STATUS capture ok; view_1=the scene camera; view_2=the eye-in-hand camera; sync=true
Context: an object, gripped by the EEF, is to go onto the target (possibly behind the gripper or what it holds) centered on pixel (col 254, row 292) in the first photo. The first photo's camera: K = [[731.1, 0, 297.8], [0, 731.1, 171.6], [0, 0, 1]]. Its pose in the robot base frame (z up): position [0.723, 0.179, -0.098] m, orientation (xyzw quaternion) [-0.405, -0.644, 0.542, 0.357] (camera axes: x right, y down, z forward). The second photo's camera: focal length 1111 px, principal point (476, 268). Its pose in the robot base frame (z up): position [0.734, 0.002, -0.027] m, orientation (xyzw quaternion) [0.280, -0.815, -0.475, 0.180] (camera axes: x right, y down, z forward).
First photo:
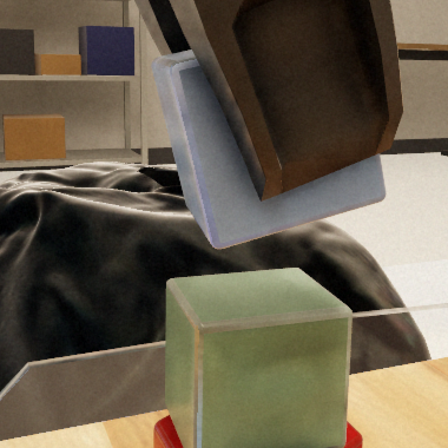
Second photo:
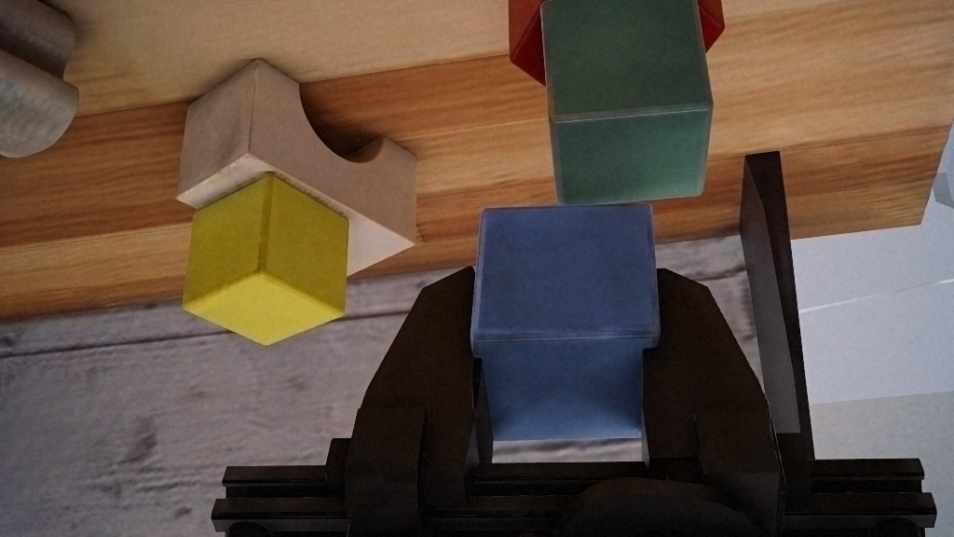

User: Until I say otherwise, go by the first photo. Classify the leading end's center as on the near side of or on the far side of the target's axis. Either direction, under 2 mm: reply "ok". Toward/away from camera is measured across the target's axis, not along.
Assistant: near side
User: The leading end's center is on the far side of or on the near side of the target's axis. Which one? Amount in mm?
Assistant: 13 mm to the near side
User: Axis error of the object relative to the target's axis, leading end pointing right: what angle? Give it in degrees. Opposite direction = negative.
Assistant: 13
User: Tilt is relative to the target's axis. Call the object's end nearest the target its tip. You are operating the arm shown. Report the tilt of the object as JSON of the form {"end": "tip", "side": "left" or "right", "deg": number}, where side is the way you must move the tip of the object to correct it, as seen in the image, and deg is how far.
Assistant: {"end": "tip", "side": "left", "deg": 13}
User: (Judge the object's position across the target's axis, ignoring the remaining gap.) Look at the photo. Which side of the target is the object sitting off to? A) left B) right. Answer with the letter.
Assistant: B
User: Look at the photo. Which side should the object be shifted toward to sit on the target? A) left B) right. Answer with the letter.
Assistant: A
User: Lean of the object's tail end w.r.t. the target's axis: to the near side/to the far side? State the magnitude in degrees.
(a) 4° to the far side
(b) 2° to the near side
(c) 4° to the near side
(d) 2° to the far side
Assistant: c
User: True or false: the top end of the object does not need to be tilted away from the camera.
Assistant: False
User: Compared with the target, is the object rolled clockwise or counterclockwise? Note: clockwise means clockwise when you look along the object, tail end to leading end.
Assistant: clockwise
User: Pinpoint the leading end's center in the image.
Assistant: (280, 206)
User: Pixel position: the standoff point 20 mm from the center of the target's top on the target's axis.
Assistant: (255, 191)
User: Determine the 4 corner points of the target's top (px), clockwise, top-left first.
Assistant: (165, 276), (301, 265), (354, 309), (194, 326)
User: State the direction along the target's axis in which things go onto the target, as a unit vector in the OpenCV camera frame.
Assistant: [-0.02, 0.99, 0.16]
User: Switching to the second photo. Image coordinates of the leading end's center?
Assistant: (564, 260)
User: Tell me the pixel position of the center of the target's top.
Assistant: (629, 161)
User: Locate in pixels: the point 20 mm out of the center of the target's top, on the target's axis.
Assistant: (640, 255)
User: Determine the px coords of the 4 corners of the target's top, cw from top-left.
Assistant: (548, 120), (716, 107), (701, 198), (554, 209)
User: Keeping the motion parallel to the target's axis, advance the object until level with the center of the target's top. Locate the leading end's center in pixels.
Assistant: (557, 168)
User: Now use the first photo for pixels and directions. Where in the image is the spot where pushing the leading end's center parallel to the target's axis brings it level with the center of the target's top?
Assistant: (278, 315)
